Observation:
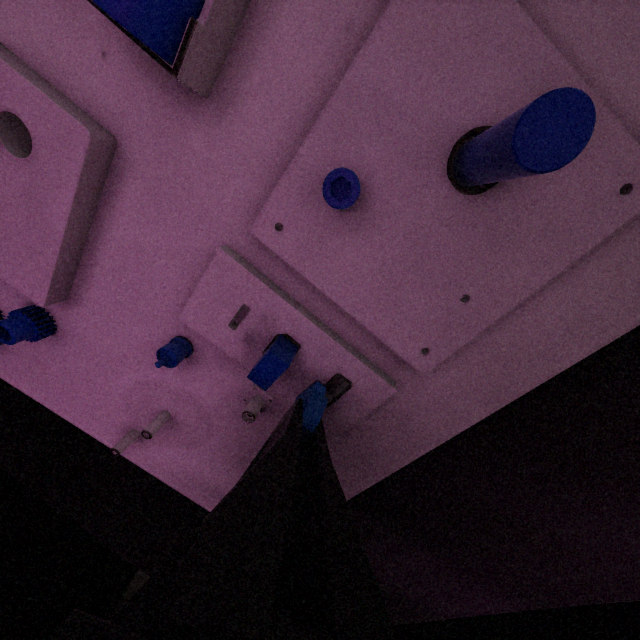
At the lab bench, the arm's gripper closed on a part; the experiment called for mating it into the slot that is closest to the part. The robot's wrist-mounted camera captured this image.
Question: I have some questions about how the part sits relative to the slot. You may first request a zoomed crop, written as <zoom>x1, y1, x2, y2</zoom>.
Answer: <zoom>240, 340, 370, 470</zoom>
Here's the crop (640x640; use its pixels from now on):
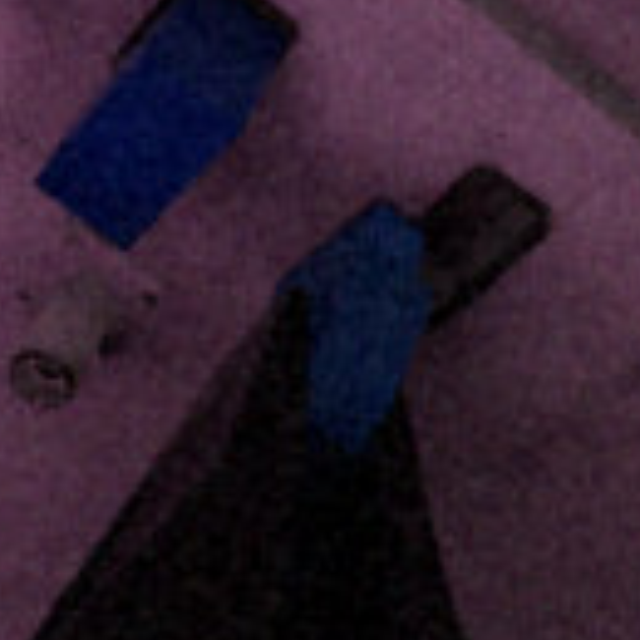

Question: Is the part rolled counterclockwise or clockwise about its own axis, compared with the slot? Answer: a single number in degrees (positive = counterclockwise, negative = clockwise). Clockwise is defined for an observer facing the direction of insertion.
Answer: -1.9

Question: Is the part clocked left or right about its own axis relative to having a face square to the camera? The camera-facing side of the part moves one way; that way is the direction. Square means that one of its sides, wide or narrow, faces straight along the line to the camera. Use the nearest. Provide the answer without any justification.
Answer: right

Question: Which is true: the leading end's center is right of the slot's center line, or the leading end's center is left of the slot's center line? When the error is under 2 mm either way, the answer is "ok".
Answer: left

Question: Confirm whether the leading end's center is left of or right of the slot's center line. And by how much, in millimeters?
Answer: 11 mm left

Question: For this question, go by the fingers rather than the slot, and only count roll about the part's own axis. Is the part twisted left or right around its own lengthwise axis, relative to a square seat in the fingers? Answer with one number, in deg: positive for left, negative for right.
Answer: -1.1

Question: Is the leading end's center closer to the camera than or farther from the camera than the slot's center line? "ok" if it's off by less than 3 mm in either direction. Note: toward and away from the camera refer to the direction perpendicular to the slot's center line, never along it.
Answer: ok

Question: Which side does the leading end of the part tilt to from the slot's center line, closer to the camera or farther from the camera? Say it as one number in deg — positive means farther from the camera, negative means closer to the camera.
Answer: -6.4

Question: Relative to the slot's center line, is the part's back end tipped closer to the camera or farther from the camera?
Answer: farther
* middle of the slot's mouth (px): (455, 250)
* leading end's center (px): (351, 253)
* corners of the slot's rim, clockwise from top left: (371, 278), (485, 174), (545, 220), (428, 321)
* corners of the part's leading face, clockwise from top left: (278, 276), (381, 193), (427, 228), (323, 308)
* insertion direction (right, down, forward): [0.16, -0.39, 0.90]
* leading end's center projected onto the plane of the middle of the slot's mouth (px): (360, 223)
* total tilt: 6.5 deg
